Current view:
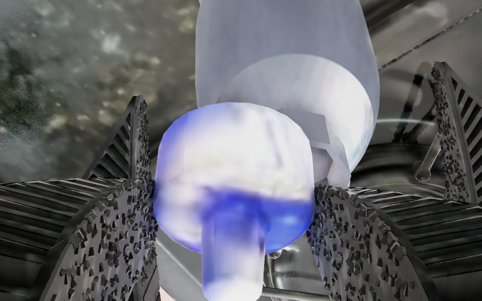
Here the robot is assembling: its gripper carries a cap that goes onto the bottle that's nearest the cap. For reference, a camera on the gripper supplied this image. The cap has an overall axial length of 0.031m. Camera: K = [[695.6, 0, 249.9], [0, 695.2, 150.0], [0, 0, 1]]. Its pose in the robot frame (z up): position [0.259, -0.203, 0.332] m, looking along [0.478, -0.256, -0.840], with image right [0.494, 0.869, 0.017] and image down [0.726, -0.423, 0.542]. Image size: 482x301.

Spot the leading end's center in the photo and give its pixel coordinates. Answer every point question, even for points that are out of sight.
[235, 154]
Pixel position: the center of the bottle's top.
[294, 184]
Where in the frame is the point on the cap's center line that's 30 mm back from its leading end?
[232, 288]
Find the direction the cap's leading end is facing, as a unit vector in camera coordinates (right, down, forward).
[0.00, -0.75, 0.66]
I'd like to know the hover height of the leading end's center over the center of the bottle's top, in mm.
8 mm
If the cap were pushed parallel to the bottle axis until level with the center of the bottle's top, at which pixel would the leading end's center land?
[235, 133]
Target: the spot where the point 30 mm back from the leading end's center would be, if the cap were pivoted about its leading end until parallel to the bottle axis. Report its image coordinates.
[235, 256]
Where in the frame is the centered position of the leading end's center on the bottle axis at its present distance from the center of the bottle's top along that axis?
[296, 206]
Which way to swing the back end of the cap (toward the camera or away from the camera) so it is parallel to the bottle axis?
toward
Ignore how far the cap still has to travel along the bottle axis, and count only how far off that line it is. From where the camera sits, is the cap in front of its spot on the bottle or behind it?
in front
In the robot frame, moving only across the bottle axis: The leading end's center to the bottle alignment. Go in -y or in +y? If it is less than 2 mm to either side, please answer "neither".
+y
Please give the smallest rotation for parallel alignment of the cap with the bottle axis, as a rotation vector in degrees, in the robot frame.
[-9, -13, 0]
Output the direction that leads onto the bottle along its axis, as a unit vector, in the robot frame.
[0.00, 0.00, -1.00]
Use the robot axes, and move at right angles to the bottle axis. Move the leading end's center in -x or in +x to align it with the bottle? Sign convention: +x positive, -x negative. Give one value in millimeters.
+18
